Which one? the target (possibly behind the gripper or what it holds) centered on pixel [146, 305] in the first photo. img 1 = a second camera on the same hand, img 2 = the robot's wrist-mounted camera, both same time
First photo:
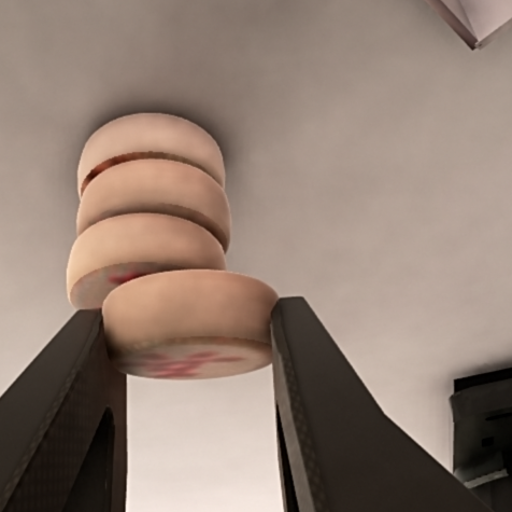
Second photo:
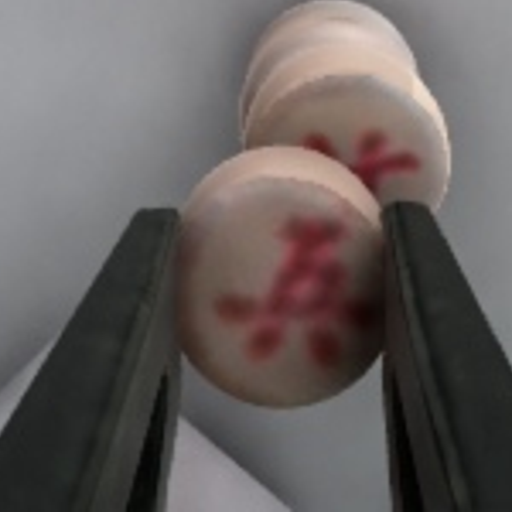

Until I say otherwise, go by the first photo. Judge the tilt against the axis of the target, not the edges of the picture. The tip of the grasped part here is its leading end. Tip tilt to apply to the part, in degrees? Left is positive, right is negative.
-2°
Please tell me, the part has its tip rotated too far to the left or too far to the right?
Too far to the left.
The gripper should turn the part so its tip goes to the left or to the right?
So the tip goes to the right.
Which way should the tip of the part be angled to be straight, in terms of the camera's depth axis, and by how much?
Away from the camera, 10°
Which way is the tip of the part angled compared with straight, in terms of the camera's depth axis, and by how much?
Toward the camera, 10°
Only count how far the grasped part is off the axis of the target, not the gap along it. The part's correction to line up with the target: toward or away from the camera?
Away
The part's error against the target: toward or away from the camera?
Toward
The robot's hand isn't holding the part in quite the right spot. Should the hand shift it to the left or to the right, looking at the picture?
It should shift it to the left.
